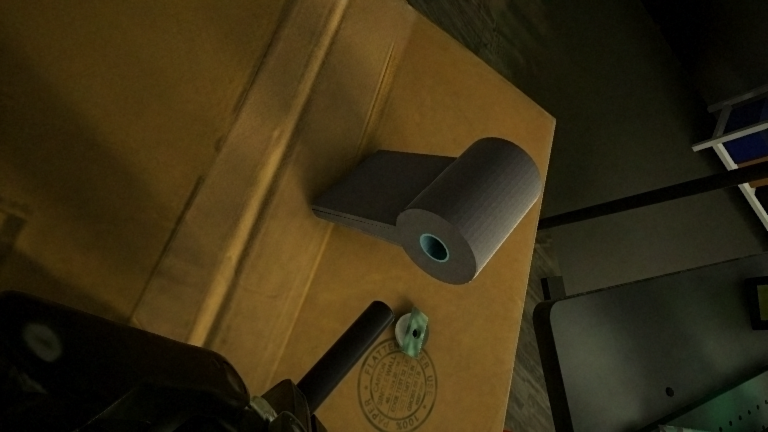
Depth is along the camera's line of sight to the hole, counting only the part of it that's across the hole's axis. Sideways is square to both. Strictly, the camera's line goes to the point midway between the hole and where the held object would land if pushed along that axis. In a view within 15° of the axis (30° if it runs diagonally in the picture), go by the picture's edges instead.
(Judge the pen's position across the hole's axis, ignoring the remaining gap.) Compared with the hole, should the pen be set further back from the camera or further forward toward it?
Further forward

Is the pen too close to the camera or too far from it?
Too far

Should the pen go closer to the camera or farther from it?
Closer
